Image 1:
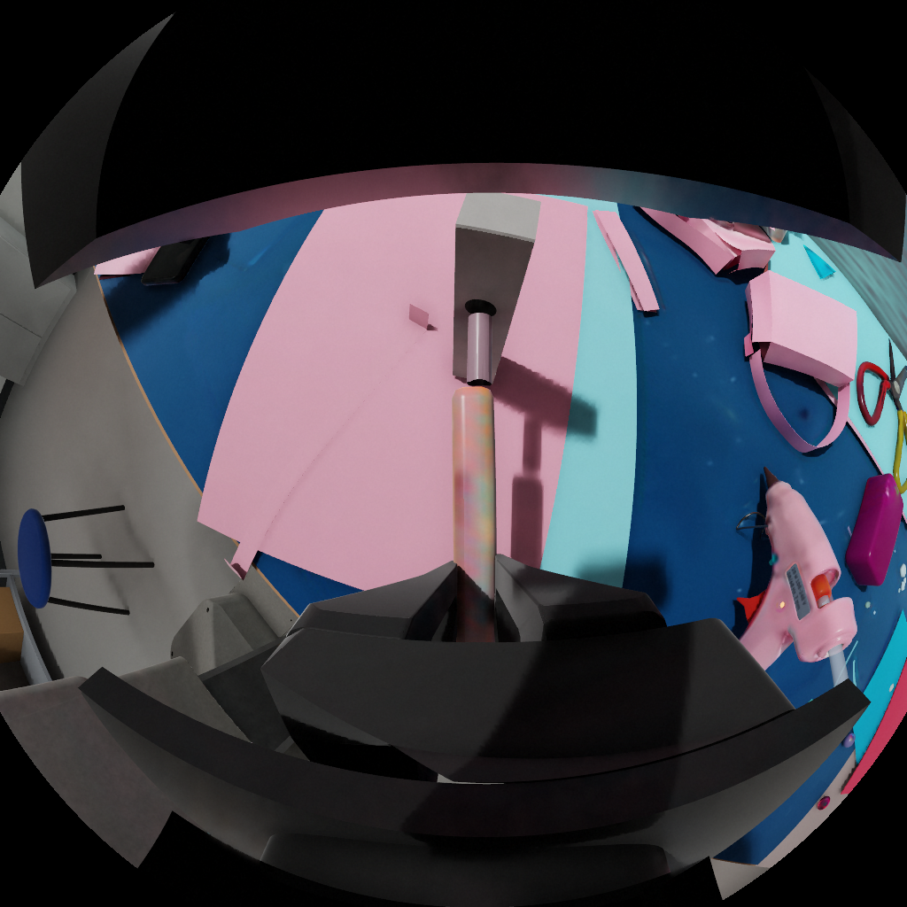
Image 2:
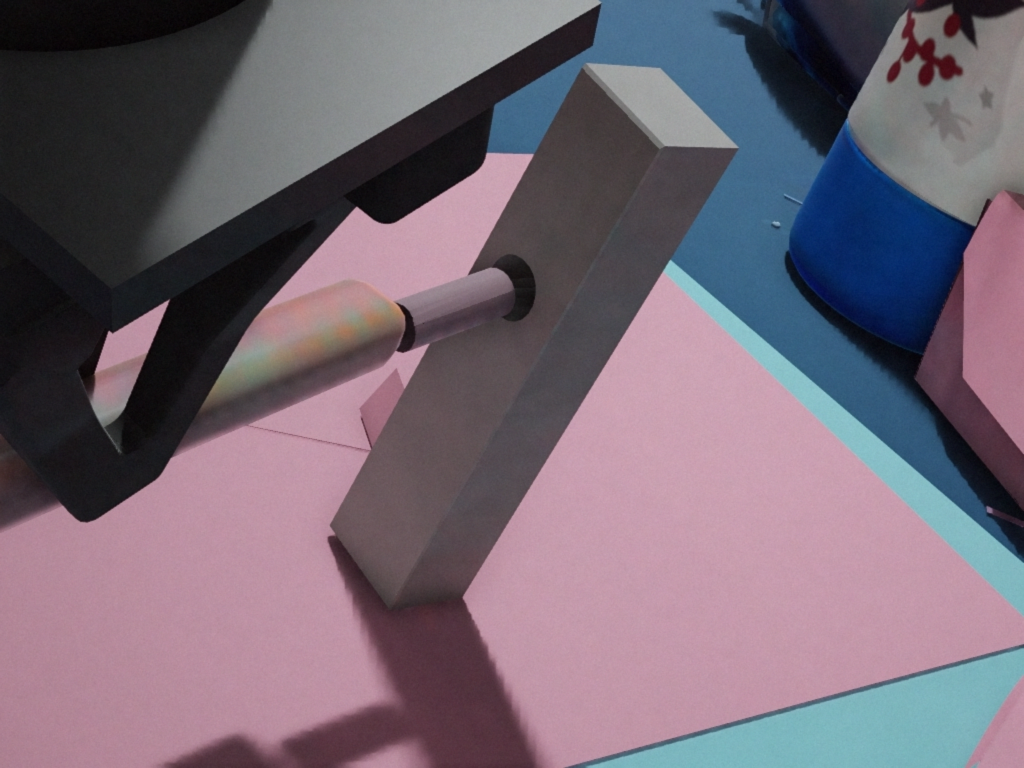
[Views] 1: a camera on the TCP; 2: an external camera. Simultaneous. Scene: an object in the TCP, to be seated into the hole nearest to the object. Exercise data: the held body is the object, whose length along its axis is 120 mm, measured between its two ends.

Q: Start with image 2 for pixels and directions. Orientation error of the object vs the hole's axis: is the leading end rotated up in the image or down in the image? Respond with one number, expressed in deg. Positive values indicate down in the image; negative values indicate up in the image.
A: -13
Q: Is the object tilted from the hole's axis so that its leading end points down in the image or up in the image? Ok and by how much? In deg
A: up, 13 degrees
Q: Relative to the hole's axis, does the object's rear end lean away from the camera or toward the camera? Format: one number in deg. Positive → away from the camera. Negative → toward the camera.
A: -6
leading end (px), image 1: (479, 317)
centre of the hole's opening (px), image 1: (480, 308)
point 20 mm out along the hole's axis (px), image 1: (469, 353)
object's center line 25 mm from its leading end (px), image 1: (481, 380)
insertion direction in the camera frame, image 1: [0.22, -0.96, 0.19]
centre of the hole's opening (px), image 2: (511, 287)
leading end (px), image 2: (496, 291)
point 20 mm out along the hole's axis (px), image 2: (427, 291)
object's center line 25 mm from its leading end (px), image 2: (404, 329)
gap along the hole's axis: 4.0 mm
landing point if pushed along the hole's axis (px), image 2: (512, 291)
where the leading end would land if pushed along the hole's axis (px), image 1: (482, 309)
